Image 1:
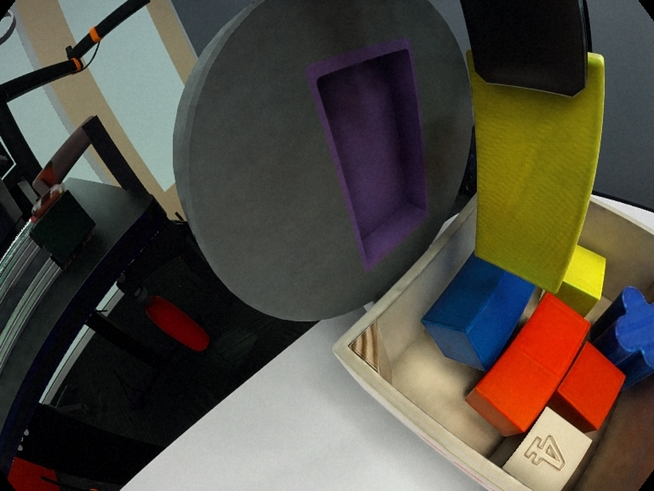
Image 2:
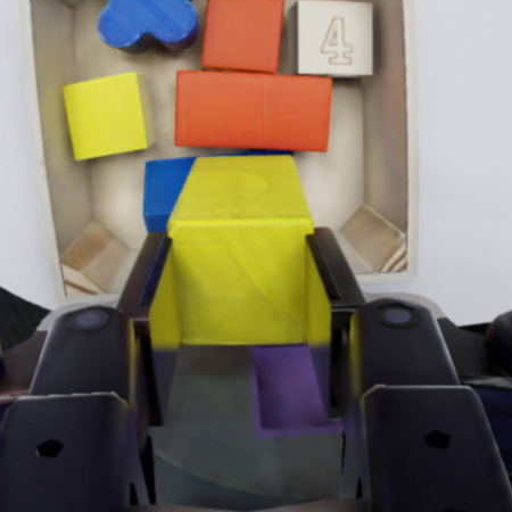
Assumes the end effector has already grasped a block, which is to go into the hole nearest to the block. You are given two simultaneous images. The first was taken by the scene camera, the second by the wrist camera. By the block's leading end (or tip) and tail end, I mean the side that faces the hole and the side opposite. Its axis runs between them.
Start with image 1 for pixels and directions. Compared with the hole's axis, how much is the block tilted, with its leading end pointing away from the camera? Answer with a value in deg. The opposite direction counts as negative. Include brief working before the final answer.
If it were straight, the block would be seen about 72° from end-on
It's seen about 69° from end-on
Its tail end leans 72 - 69 = 3° nearer to the camera, so its leading end points further from the camera
Final answer: 3
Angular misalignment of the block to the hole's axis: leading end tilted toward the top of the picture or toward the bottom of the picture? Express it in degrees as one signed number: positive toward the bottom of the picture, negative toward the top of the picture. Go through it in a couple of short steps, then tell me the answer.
Leading end at (496, 150)
20 mm back along its center line: (562, 169)
If it were straight, that would be at (561, 175)
The difference has a component of 6.3 px toward the top of the picture
At about 3.8 px/mm, that's 6.3 / 3.8 = 1.7 mm
Its tail end leans asin(1.7 / 20) = 5° that way, so its leading end points toward the bottom of the picture
Final answer: 5
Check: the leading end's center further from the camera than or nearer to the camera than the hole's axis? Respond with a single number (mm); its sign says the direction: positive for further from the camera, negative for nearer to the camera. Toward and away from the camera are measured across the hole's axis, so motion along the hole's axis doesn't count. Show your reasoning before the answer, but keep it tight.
Image 1: leading end at (496, 150), hole at (389, 163)
Image 2: leading end at (245, 287), hole at (312, 364)
Let g be the gap along the axis, d the offset away from image 1's camera, and s the offset downward in image 1
s ≈ -13.5 mm
In image 1 it looks 28.0 mm out along the axis: 0.78 g + 0.62 d + 0.06 s = 28.0
In image 2 it looks -18.3 mm across the axis (right is positive): -0.91 d + 0.41 s = -18.3
Solving: g = 25.8 mm, d = 14.0 mm
Final answer: 14.0
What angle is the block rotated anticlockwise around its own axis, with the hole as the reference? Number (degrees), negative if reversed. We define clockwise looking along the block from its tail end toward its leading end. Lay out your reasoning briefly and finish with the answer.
Across its leading end, its midline runs from (487, 45) to (492, 231)
Matched to the hole, that would run from (485, 46) to (494, 229)
So it's rolled about 3° clockwise
Final answer: -3
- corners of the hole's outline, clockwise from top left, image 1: (314, 78), (408, 48), (426, 213), (367, 265)
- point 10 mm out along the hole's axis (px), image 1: (415, 173)
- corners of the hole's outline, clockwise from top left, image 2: (250, 322), (347, 318), (397, 420), (261, 429)
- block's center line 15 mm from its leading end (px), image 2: (243, 234)
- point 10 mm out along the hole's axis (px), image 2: (313, 333)
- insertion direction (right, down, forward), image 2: [0.01, 0.95, 0.32]
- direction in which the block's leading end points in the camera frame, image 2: [0.01, 0.91, 0.41]
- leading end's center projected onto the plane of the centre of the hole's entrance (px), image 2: (247, 373)
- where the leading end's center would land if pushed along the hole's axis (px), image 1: (424, 129)
